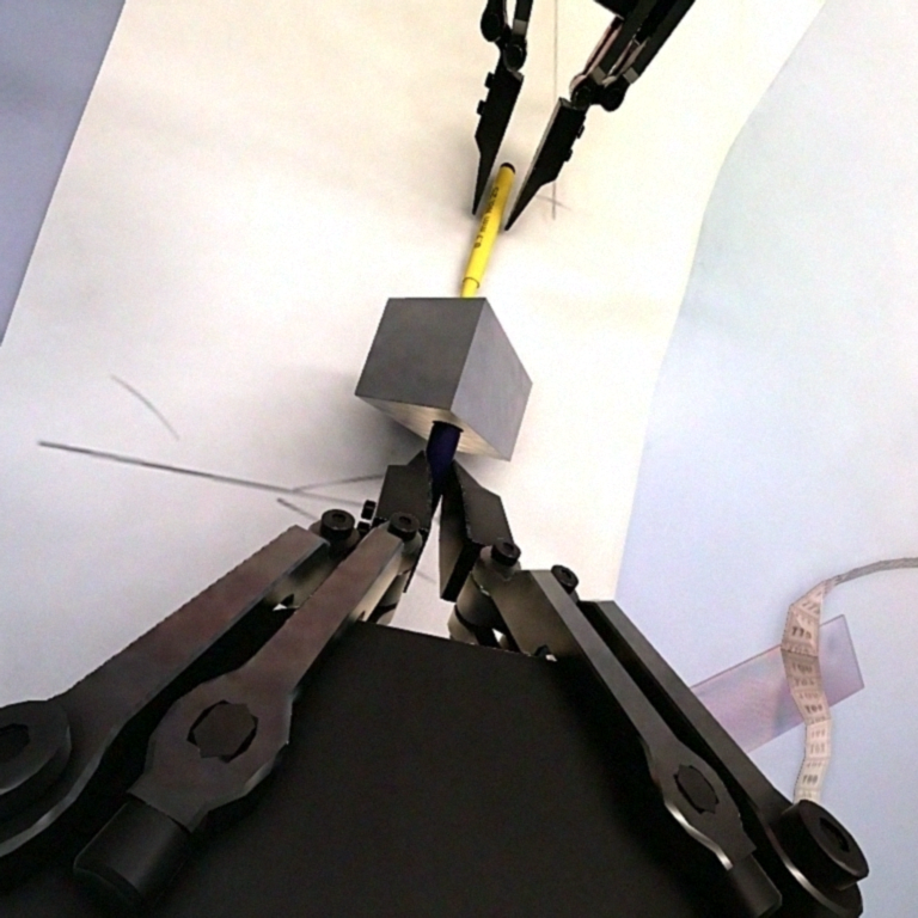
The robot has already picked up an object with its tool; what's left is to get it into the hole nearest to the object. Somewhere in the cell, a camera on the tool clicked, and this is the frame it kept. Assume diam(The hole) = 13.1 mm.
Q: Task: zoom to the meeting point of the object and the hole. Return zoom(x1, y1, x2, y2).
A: zoom(410, 380, 530, 500)
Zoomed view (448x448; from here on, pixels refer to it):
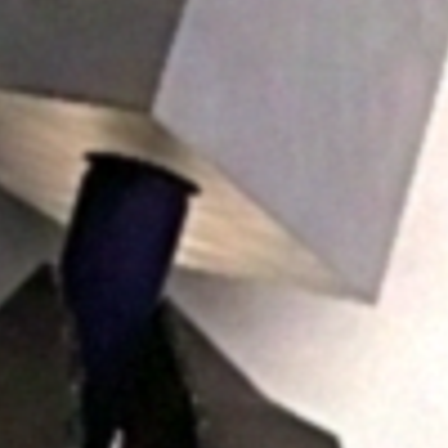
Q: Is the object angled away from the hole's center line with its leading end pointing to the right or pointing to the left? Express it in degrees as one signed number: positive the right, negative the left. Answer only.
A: -1
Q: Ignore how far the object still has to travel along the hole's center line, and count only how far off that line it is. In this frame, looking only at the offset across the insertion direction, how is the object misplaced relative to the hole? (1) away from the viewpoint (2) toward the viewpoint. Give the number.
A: 2
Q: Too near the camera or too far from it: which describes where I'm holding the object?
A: Too near the camera.
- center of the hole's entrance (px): (141, 174)
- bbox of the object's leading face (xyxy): [86, 160, 192, 199]
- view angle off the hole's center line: 78°
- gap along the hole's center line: 2.4 mm
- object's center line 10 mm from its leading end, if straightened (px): (109, 275)
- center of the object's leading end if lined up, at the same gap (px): (135, 195)
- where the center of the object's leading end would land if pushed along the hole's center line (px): (146, 158)
